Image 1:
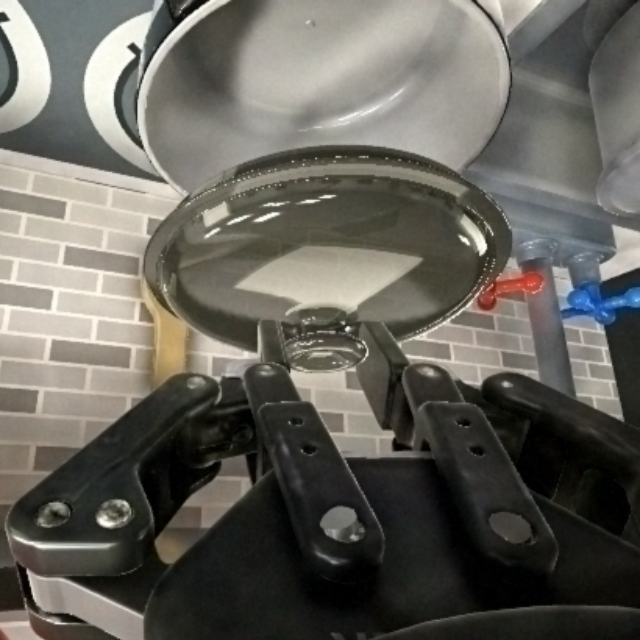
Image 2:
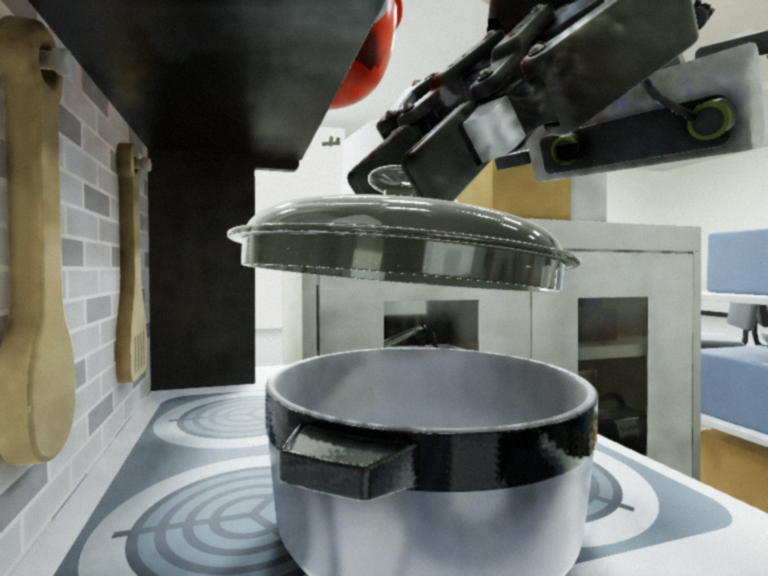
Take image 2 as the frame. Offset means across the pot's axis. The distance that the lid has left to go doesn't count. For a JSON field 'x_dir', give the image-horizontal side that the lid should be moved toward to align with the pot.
right
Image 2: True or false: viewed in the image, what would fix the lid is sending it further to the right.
True
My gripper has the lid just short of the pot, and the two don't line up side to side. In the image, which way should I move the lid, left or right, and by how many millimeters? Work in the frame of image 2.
Right, 10 mm
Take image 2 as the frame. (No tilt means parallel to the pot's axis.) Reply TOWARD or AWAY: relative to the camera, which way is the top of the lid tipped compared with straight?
AWAY
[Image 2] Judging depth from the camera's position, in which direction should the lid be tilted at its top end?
Toward the camera's position
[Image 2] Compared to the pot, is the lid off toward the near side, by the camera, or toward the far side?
Toward the near side, 12 mm.
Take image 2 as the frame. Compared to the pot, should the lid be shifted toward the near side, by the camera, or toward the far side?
Toward the far side, 12 mm.
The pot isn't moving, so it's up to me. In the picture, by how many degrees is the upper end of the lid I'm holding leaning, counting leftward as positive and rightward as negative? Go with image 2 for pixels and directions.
-4.7°
